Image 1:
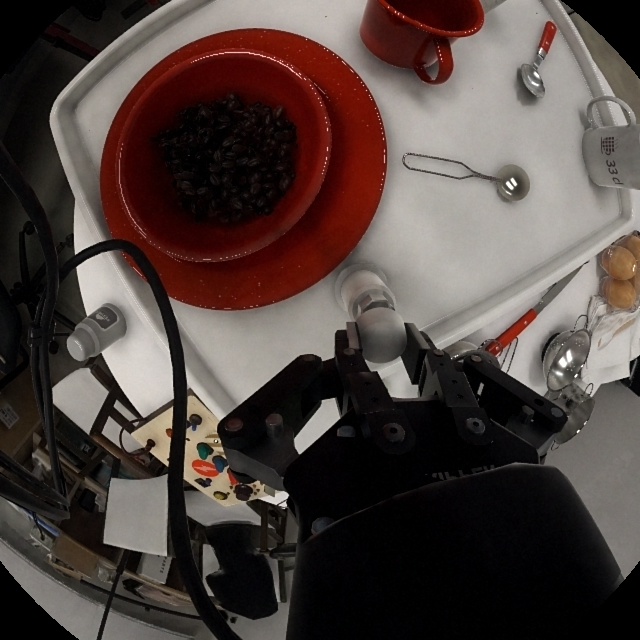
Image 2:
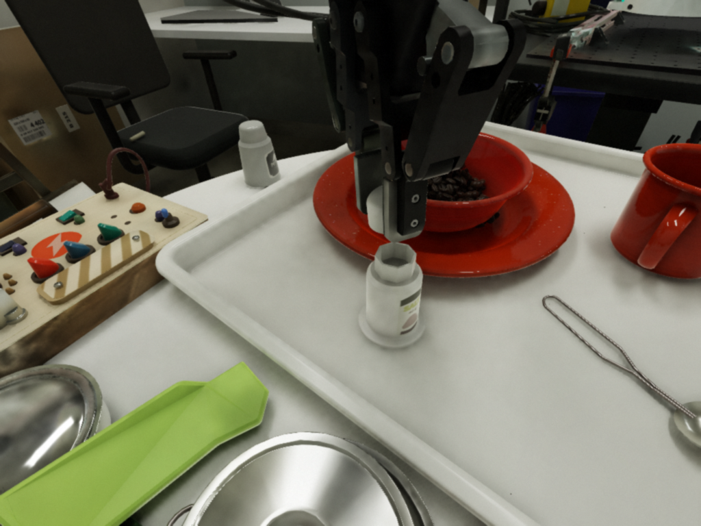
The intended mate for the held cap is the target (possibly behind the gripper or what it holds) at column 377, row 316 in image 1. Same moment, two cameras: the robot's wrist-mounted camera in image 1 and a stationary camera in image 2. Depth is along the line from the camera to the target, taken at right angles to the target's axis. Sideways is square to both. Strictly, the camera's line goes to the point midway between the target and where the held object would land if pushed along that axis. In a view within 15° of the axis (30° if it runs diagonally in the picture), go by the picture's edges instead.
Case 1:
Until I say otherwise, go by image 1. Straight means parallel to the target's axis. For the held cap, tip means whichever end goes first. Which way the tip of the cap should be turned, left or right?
It should be turned to the left.
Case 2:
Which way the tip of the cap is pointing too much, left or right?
It points too much to the right.
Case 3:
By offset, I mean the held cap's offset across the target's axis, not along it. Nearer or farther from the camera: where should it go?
farther
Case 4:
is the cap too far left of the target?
yes
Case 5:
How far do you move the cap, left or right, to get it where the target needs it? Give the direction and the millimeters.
3.8 mm right
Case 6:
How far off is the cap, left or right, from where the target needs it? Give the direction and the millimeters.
3.8 mm left
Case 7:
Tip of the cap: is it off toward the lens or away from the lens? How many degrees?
Toward the lens, 6°
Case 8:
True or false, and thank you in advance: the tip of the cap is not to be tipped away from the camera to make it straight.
False
